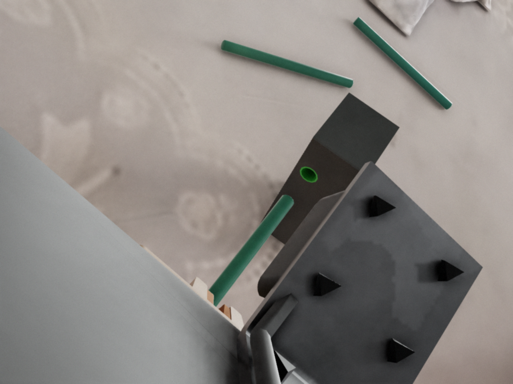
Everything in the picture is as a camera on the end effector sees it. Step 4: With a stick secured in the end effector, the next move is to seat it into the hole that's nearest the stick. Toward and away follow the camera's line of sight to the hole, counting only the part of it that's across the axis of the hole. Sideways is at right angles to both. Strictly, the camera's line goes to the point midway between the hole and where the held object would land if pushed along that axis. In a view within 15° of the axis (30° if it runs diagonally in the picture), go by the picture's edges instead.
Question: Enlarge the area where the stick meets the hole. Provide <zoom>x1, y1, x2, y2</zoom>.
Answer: <zoom>220, 130, 360, 270</zoom>
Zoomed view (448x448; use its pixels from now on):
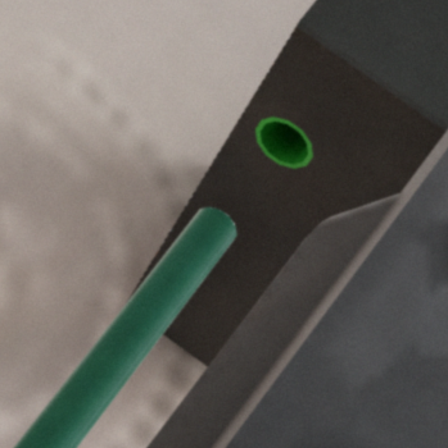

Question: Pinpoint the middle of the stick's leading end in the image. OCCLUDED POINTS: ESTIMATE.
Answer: (218, 222)

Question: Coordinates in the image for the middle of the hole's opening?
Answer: (284, 142)

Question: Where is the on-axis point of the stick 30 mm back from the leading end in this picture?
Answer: (72, 413)

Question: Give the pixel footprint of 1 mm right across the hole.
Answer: 8.7

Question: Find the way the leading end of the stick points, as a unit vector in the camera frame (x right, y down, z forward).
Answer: [0.52, -0.63, 0.58]

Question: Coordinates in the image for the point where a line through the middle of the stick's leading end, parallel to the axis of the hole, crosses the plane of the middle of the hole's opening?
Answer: (289, 129)

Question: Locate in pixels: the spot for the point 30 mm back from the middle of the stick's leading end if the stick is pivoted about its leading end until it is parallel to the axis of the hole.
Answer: (73, 411)

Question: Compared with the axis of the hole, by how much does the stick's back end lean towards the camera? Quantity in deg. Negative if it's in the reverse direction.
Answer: -0.7

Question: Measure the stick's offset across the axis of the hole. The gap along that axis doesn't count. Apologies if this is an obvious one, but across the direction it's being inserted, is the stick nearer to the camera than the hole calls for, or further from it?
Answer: nearer
